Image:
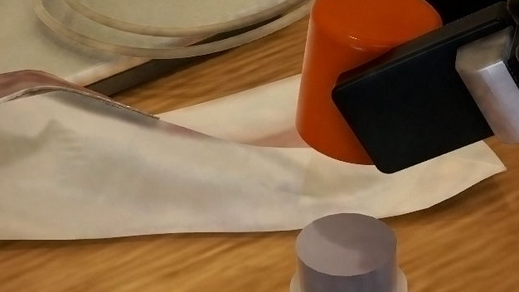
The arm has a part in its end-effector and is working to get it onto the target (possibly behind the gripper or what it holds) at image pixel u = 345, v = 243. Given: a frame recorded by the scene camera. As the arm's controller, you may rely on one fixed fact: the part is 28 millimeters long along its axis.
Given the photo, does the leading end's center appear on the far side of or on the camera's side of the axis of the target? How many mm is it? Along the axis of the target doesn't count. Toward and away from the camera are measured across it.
far side, 12.9 mm
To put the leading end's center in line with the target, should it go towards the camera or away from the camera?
towards
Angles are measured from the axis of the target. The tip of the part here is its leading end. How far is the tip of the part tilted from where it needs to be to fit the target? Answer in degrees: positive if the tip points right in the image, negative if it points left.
-10°
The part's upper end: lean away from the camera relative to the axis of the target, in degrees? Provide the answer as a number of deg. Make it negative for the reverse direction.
-1
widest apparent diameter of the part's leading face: 127 px
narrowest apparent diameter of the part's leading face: 70 px
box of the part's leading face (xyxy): [294, 93, 421, 166]
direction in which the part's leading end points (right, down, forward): [-0.08, 0.81, 0.59]
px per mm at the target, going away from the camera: 3.0
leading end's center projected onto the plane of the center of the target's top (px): (361, 206)
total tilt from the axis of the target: 10 degrees
